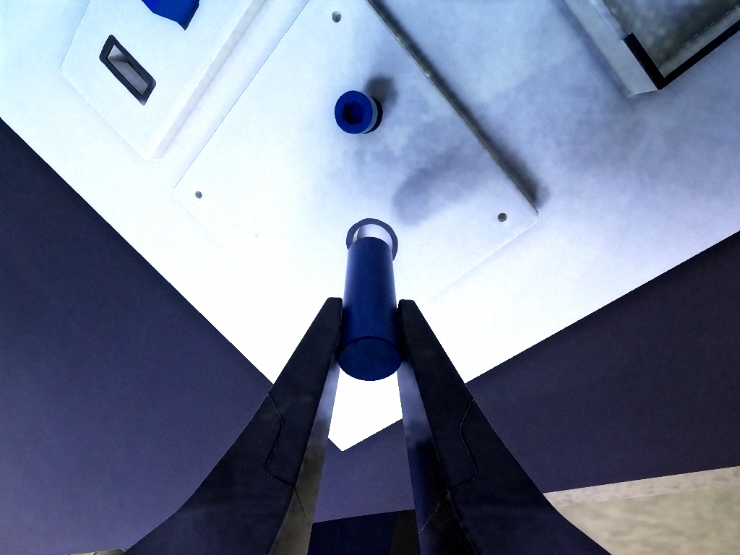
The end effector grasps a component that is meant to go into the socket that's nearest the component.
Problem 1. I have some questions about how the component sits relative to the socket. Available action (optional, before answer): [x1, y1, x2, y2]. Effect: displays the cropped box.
[230, 140, 450, 360]
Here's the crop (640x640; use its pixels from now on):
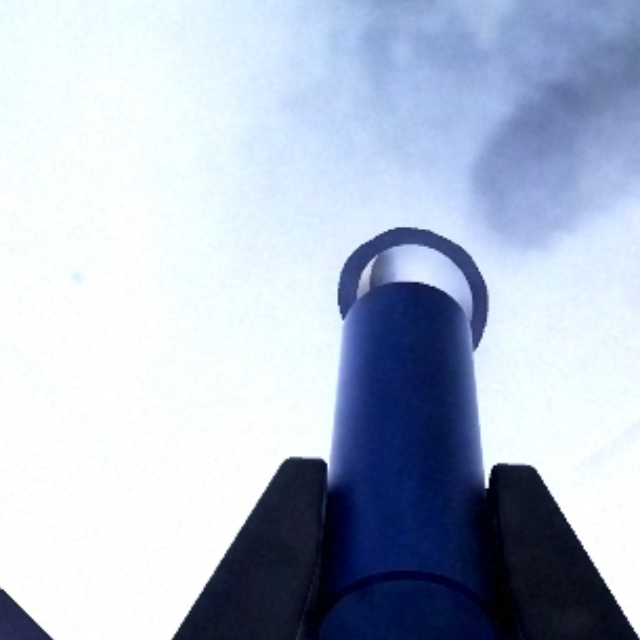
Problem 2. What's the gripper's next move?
Tilt the component's tail end 12.3 degrees to the left and 12.4 degrees toward the top of the picture, pivoting on its leading end. Move the component 3.8 mm to the left and 2.5 mm toward the bottom of the picture. Then slide it straight in.
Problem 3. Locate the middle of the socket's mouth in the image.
(413, 303)
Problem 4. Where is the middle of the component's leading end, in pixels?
(406, 336)
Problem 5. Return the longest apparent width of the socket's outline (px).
120 px
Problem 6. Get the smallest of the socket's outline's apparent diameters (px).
112 px
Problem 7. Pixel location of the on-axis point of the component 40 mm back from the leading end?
(403, 564)
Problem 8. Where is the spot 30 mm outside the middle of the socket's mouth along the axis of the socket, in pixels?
(357, 379)
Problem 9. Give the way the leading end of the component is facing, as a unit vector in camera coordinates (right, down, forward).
[0.01, -0.57, 0.82]
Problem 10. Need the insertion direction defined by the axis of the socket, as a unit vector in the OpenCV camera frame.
[0.22, -0.37, 0.90]
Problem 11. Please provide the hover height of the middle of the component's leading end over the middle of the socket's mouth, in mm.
20.9 mm
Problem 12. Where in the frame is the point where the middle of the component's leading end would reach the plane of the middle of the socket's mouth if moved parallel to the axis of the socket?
(439, 288)
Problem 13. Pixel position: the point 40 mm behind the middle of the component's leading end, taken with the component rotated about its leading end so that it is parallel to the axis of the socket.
(306, 481)
